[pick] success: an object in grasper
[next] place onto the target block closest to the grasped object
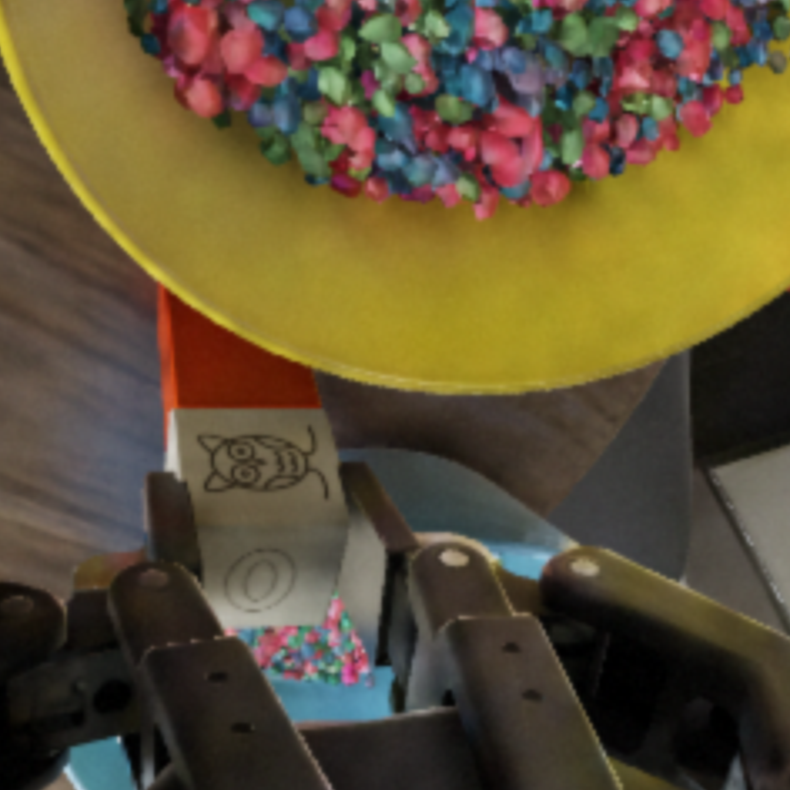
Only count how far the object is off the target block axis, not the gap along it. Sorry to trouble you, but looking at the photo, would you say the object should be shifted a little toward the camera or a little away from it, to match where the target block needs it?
away
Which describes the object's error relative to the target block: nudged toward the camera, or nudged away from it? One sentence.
It's nudged toward the camera.
